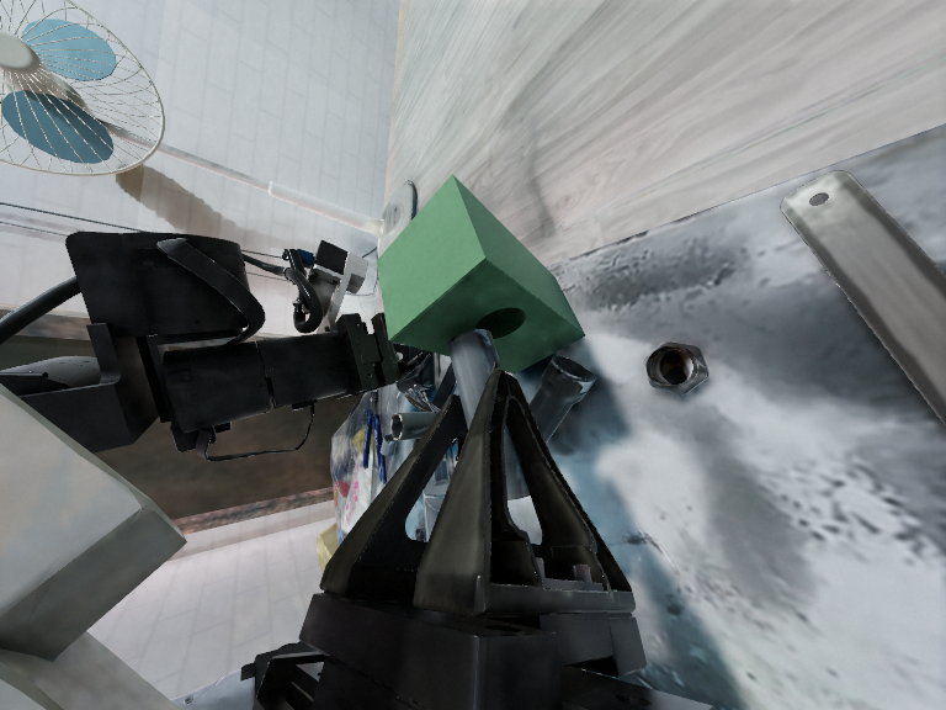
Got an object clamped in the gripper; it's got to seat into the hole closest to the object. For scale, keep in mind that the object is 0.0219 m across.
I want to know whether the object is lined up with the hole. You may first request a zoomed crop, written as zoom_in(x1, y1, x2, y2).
zoom_in(350, 240, 620, 510)
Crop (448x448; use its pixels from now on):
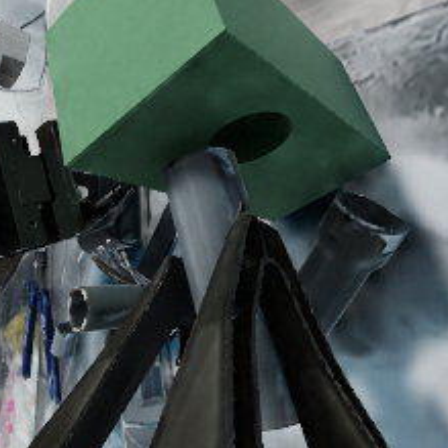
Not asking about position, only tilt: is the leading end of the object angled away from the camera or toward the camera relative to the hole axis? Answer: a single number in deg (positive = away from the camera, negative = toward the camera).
-7
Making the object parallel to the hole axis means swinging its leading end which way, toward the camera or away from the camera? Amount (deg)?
Away, 7°
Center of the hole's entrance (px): (249, 140)
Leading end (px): (197, 162)
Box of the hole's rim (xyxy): [207, 111, 291, 164]
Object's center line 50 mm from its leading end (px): (246, 336)
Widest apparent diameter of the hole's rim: 90 px
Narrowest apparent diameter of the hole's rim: 44 px
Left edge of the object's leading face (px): (162, 173)
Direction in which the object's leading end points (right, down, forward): [-0.25, -0.91, 0.33]
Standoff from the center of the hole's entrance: 3 mm
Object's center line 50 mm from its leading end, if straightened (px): (249, 333)
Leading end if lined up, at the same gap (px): (252, 147)
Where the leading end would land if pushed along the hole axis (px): (195, 155)
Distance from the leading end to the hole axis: 17 mm
